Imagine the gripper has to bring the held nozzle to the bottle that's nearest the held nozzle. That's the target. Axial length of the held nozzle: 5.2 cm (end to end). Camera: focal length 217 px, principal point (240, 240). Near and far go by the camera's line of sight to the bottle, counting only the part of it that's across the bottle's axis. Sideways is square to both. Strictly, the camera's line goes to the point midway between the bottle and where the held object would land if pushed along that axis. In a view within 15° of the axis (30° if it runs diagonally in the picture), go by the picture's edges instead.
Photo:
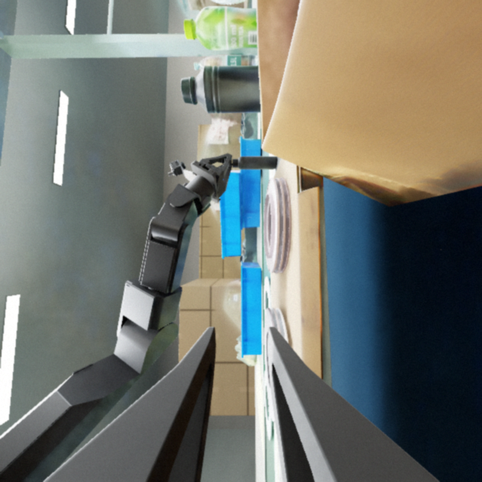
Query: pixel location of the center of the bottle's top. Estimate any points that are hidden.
(232, 163)

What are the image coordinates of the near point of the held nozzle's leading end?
(231, 160)

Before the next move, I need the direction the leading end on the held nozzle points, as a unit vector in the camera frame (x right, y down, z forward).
[1.00, -0.01, 0.01]

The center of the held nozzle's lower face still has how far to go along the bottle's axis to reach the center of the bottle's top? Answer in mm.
Unclear from this far: about 0 to 19 mm. A closer look would settle it.

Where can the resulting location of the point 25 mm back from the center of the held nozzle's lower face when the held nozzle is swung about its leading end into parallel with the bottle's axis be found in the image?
(221, 160)

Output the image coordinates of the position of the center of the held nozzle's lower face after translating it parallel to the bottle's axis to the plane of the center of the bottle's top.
(232, 160)
